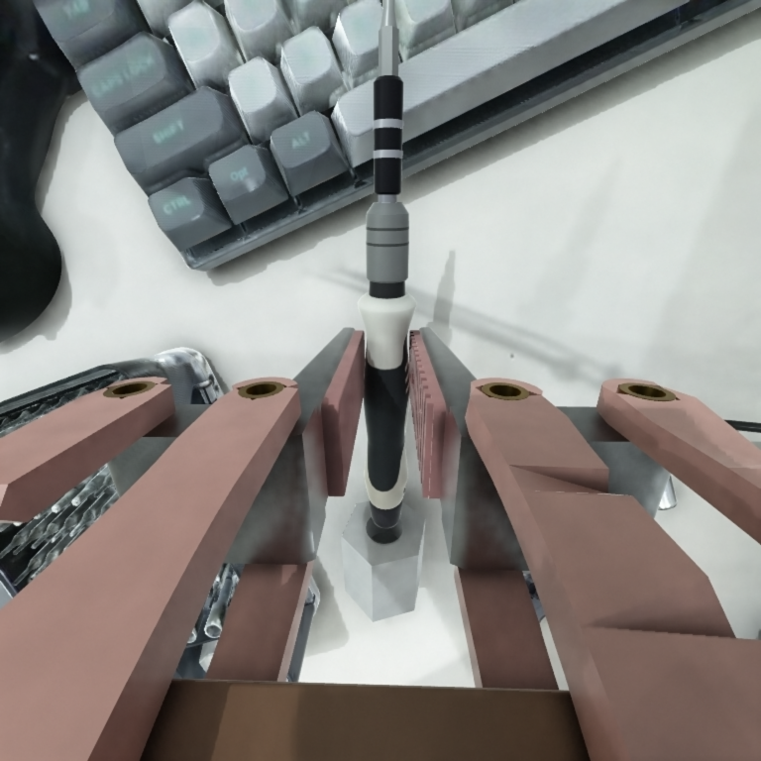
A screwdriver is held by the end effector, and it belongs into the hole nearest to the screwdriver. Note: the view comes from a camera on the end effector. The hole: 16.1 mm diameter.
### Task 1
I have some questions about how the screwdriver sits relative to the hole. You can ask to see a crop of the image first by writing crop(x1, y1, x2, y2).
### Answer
crop(280, 400, 470, 590)
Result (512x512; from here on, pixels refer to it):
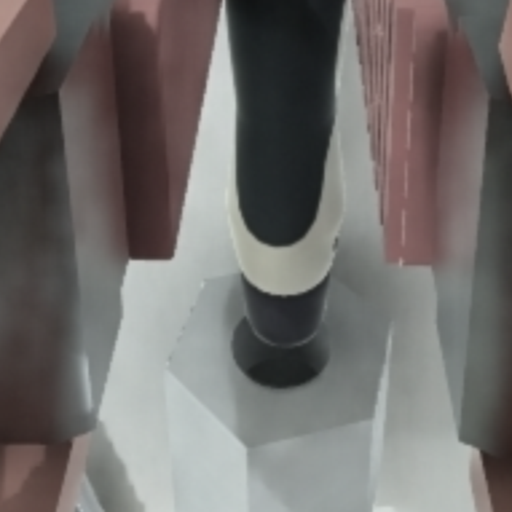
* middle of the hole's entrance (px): (281, 343)
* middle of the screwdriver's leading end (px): (285, 324)
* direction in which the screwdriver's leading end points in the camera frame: [0.00, 0.87, 0.49]
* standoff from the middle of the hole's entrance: 4.8 mm
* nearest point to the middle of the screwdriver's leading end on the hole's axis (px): (281, 321)
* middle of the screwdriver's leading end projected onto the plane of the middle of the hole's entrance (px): (284, 345)
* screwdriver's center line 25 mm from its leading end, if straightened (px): (285, 198)
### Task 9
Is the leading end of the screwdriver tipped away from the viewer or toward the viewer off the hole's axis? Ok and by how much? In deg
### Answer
3 degrees away
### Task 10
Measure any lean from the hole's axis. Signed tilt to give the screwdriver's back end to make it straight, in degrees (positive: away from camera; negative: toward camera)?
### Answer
+3°
